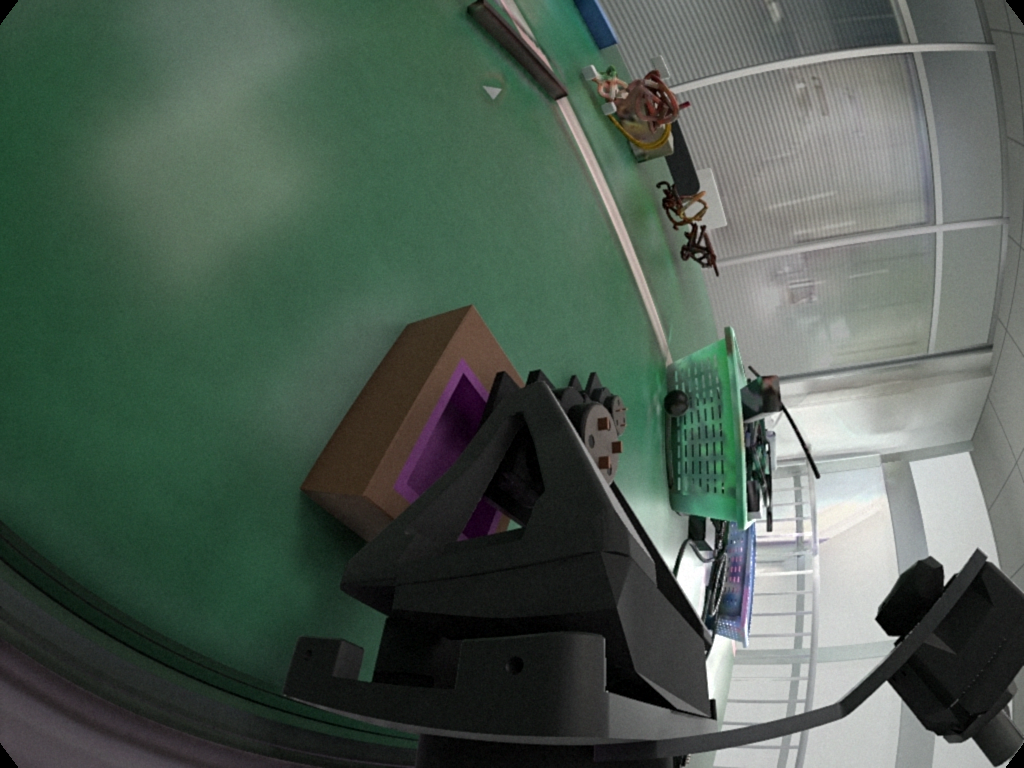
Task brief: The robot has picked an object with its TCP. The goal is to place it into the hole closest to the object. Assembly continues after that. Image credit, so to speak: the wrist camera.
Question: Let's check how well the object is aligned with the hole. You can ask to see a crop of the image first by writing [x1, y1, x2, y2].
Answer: [350, 260, 700, 610]
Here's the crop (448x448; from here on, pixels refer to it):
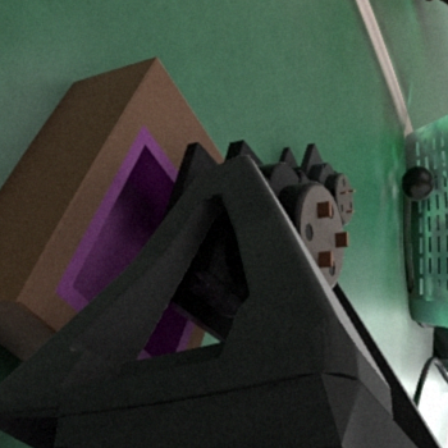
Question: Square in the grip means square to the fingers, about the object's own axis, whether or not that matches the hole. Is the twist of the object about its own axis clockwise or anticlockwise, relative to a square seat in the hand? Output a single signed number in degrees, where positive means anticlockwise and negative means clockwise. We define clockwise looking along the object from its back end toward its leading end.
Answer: 6
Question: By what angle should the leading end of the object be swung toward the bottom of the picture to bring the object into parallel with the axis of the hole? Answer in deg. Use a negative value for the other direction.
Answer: -2
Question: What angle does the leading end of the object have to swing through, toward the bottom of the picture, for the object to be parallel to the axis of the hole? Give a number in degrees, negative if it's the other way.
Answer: -2
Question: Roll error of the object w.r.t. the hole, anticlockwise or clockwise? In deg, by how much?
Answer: anticlockwise, 6°
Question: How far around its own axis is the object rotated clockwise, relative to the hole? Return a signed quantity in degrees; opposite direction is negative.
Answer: -6
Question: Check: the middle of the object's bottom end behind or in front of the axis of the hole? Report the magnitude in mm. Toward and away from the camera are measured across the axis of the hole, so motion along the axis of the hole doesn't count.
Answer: behind, 11.4 mm
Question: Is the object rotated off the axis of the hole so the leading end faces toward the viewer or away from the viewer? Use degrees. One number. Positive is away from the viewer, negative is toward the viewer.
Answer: 3
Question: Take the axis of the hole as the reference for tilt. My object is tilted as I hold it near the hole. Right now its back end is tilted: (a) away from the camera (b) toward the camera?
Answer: b
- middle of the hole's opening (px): [156, 259]
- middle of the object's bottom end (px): [207, 248]
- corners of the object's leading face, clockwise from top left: [187, 143], [258, 220], [227, 347], [139, 285]
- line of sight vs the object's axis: 54°
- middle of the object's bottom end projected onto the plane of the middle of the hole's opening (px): [180, 249]
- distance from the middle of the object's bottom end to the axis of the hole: 11.7 mm
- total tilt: 3°
